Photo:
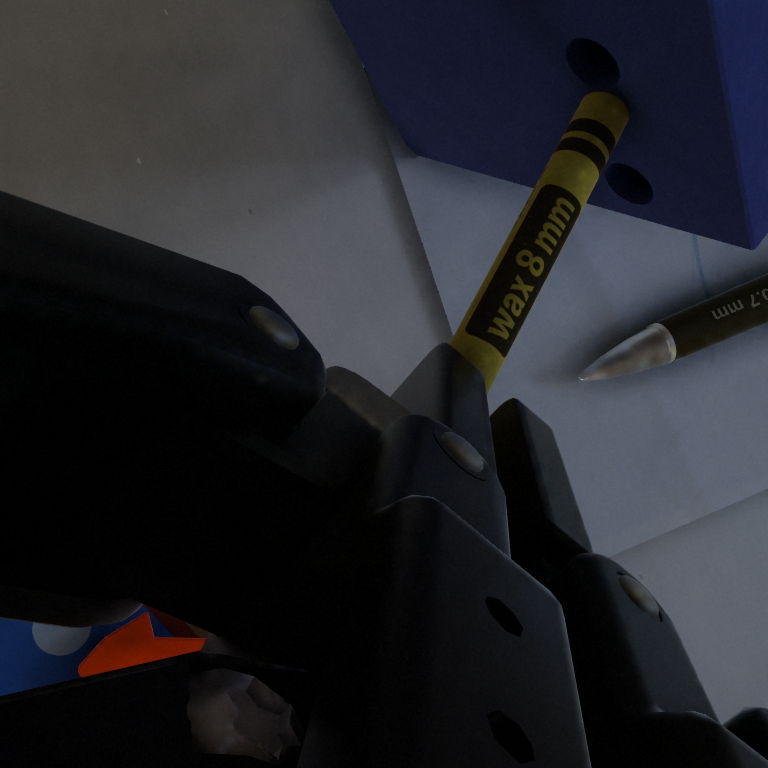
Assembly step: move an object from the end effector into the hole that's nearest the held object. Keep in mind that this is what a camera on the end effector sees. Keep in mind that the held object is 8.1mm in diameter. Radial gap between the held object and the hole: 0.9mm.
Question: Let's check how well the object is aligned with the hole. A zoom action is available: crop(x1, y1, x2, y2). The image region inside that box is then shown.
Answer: crop(488, 0, 768, 280)
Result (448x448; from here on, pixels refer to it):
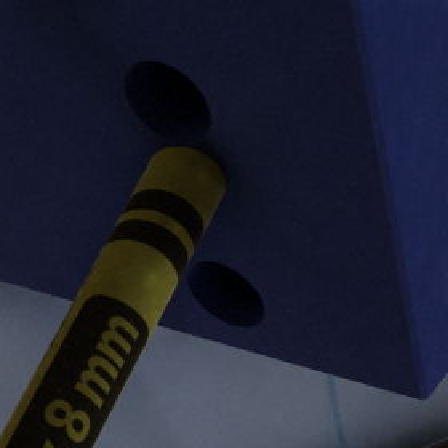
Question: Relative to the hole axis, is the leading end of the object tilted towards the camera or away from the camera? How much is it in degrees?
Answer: Away, 7.2 degrees
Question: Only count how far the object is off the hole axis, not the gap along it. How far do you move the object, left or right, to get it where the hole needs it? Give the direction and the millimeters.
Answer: 6.2 mm left
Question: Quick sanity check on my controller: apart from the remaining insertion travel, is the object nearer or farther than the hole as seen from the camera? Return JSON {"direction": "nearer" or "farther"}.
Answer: {"direction": "farther"}
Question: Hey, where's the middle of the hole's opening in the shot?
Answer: (167, 103)
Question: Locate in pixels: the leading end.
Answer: (188, 174)
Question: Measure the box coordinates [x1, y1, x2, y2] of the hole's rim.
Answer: [124, 60, 210, 143]
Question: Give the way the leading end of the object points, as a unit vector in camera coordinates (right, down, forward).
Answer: [0.46, -0.82, 0.33]
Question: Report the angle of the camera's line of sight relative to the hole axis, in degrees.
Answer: 54.7 degrees
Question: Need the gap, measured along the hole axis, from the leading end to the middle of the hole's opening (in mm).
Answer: 1.6 mm
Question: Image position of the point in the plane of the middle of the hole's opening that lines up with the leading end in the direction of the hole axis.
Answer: (197, 164)
